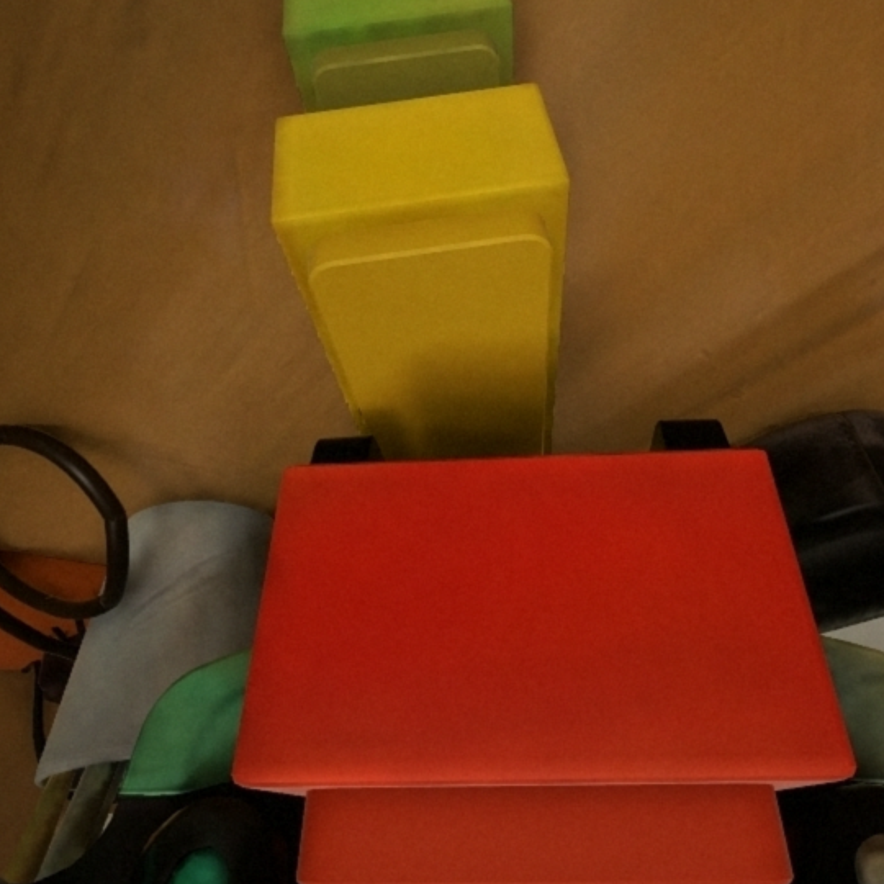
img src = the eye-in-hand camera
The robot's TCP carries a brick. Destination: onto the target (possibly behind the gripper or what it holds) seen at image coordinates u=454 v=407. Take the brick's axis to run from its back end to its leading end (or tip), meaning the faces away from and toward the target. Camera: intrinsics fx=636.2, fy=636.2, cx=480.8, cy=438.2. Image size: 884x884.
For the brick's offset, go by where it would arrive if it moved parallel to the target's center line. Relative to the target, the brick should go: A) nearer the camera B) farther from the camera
B

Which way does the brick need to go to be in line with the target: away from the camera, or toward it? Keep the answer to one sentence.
It needs to go away from the camera.

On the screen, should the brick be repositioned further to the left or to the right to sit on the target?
It should be repositioned further to the left.

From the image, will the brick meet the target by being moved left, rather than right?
Yes

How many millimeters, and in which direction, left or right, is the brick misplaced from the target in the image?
5 mm, right

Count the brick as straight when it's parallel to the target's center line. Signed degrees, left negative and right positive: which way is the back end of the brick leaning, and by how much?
-7°

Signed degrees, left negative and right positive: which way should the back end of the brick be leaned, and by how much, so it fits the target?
+7°
